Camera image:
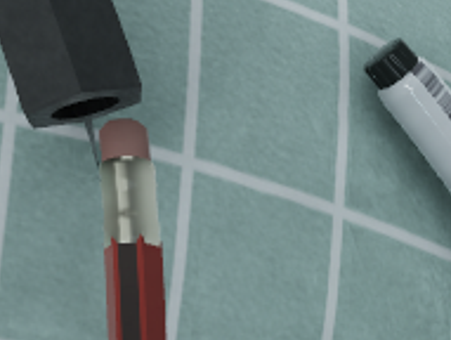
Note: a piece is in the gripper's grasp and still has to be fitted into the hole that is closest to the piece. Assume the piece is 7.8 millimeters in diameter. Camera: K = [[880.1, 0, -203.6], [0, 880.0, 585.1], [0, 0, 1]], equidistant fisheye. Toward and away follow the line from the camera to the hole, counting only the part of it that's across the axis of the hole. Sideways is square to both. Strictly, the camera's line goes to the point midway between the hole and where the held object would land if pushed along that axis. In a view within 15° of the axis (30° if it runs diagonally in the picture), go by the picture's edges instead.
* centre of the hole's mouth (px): (85, 108)
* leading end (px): (122, 125)
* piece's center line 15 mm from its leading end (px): (131, 228)
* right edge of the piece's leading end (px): (147, 124)
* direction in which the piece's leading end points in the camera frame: [-0.01, -0.99, -0.12]
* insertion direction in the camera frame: [-0.27, -0.94, -0.22]
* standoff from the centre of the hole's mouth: 3.6 mm
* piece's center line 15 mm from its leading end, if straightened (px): (153, 229)
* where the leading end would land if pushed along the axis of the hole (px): (115, 101)
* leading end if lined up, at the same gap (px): (92, 132)
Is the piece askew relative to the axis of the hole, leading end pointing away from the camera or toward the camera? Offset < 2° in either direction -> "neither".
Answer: away
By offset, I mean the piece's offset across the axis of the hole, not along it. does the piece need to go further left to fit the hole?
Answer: yes
